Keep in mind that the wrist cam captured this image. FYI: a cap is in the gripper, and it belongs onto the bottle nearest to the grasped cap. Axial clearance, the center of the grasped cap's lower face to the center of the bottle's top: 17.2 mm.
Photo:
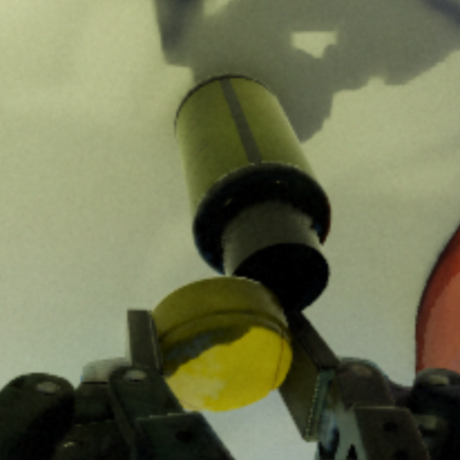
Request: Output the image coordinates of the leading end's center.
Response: [214, 326]

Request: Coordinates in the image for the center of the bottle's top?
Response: [279, 282]

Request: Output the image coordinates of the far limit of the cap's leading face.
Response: [226, 366]

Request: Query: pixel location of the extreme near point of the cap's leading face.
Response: [200, 278]

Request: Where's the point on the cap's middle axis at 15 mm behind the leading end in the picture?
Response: [221, 367]

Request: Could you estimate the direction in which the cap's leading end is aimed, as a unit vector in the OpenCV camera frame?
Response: [0.01, -0.62, 0.78]

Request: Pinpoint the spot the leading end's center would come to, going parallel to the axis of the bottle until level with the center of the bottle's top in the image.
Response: [208, 285]

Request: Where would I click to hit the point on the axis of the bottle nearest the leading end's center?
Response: [291, 323]

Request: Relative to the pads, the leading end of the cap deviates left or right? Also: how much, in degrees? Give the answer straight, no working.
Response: Left, 1 deg
